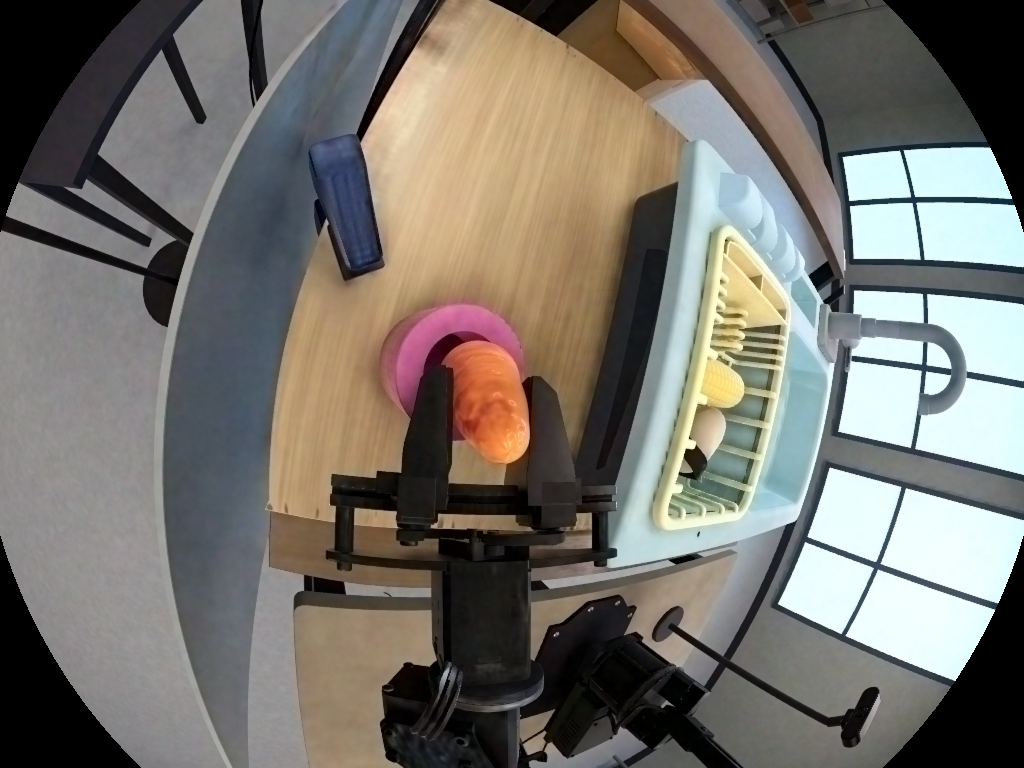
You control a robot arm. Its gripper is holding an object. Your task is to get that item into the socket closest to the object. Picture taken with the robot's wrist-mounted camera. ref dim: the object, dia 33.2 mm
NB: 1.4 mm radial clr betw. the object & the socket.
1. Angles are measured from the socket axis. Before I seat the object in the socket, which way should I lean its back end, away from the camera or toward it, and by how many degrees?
Away from the camera, by 8.5 degrees.
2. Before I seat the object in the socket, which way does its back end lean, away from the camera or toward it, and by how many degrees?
Toward the camera, by 8.5 degrees.
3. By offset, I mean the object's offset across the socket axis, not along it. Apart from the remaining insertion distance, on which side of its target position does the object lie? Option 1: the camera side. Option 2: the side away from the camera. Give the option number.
2
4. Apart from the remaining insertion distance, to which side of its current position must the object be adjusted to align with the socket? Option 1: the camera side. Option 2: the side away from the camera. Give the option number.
1
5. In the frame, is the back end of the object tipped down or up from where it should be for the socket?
down
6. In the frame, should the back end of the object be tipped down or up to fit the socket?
up
